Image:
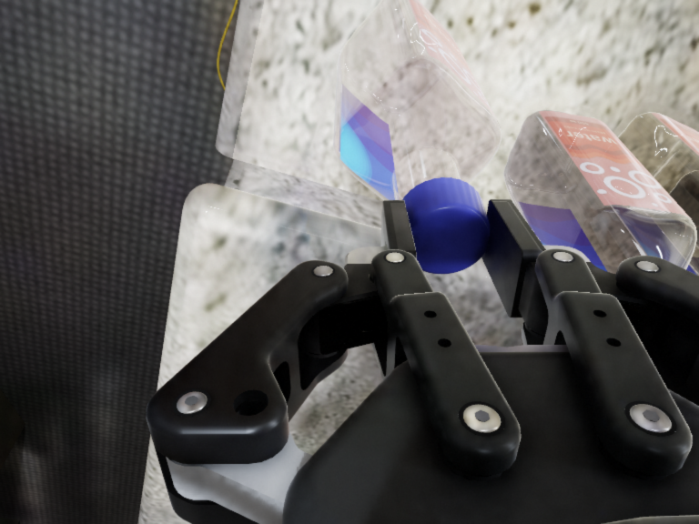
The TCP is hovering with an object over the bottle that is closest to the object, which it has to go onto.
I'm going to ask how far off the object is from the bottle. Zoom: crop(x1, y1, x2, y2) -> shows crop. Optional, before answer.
crop(390, 120, 530, 260)
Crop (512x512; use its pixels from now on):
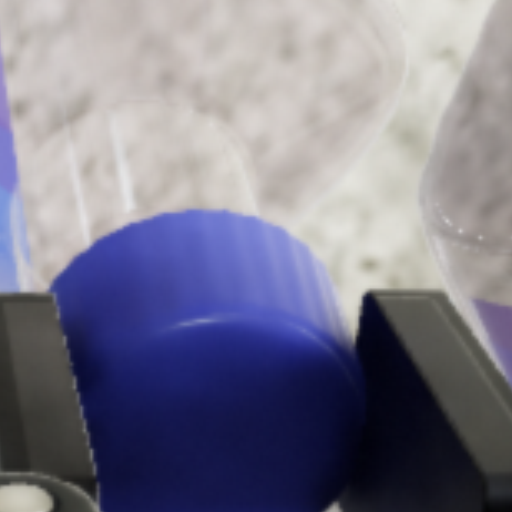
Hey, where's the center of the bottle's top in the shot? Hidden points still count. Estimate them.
(152, 319)
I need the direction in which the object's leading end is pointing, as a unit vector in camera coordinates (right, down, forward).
[0.00, -0.64, 0.77]
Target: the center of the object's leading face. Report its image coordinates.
(184, 345)
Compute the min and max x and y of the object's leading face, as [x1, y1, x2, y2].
[29, 209, 342, 468]
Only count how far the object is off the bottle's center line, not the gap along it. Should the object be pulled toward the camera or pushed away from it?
pulled
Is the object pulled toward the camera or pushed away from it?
pushed
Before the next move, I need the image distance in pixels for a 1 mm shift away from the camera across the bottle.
8.3
